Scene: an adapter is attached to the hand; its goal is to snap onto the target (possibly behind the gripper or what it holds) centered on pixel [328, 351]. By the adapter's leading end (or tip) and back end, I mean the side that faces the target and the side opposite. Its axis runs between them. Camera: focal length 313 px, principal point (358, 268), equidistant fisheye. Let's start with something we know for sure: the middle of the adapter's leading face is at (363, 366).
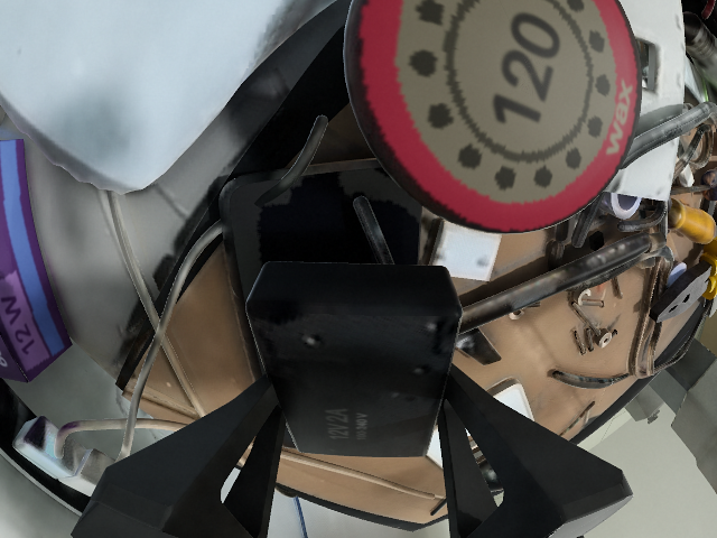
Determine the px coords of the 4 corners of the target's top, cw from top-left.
(212, 176), (424, 166), (400, 443), (276, 450)
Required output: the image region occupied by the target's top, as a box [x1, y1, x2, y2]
[212, 166, 424, 450]
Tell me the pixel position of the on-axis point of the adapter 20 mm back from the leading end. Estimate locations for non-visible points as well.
(363, 411)
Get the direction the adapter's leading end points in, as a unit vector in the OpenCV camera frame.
[0.02, -0.56, 0.83]
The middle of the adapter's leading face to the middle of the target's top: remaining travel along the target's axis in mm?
22.6 mm
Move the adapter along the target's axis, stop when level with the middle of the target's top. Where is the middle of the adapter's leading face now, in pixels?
(358, 331)
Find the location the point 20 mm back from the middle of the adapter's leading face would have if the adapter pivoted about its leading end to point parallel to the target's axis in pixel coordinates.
(370, 405)
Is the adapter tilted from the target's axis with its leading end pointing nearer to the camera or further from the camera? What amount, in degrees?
nearer, 10°
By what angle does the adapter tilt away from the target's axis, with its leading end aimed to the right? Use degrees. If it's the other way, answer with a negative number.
7
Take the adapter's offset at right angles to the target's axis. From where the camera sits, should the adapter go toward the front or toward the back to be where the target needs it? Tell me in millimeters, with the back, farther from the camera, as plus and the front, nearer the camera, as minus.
+9.9 mm
